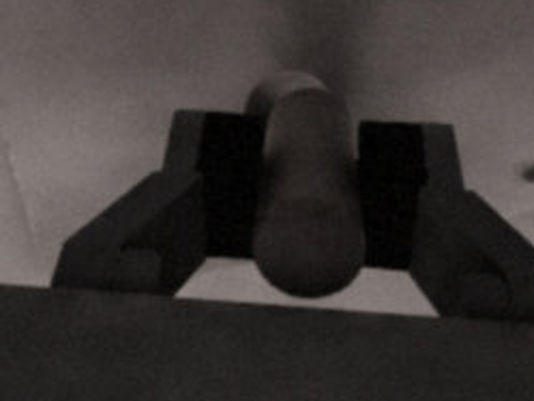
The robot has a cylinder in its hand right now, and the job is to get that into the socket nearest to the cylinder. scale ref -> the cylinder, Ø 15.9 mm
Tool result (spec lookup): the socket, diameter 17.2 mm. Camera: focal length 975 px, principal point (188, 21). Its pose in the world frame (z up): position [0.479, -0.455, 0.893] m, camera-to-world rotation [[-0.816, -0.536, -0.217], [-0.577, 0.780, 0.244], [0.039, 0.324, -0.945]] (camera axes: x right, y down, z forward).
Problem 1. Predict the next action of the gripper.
Tilt the cylinder's back end 7.3° right and 7.4° to the far side, pivoting on its leading end. Shift the cylinder 2.9 mm left and 1.5 mm to the near side. Then slide it straight in.
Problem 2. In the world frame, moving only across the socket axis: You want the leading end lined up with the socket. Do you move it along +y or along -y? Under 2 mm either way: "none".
none
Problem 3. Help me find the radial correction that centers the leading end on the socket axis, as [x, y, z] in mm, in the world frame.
[2.9, 1.5, 0.0]
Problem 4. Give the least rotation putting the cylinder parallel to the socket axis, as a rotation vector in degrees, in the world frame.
[2, -10, 0]
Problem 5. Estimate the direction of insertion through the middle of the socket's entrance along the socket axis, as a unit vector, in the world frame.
[0.00, 0.00, -1.00]
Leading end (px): (310, 127)
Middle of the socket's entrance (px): (289, 112)
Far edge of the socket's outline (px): (302, 150)
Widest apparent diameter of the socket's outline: 89 px
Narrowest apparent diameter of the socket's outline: 80 px
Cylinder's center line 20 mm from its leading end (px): (309, 168)
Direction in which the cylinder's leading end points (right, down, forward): [0.12, -0.25, 0.96]
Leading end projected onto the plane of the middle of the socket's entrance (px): (305, 115)
